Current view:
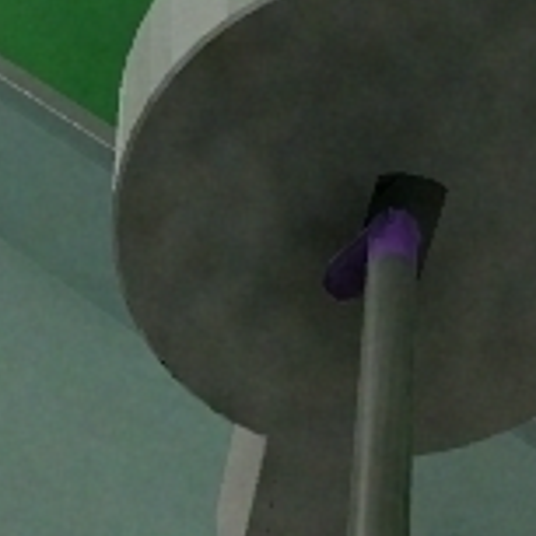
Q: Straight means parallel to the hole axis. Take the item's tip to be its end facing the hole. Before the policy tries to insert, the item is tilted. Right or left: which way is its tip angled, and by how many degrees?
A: Right, 7 degrees
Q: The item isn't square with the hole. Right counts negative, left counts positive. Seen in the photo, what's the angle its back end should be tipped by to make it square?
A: -7°
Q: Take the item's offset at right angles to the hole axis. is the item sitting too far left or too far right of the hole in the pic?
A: too far left
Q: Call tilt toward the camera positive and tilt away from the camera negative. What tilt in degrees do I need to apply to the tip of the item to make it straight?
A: +2°
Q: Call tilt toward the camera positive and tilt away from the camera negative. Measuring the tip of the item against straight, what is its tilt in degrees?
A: -2°
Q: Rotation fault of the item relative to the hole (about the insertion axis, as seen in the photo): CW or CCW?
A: CW
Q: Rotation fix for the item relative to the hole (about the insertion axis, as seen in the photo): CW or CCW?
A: CCW
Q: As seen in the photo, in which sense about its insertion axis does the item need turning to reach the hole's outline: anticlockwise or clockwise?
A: anticlockwise
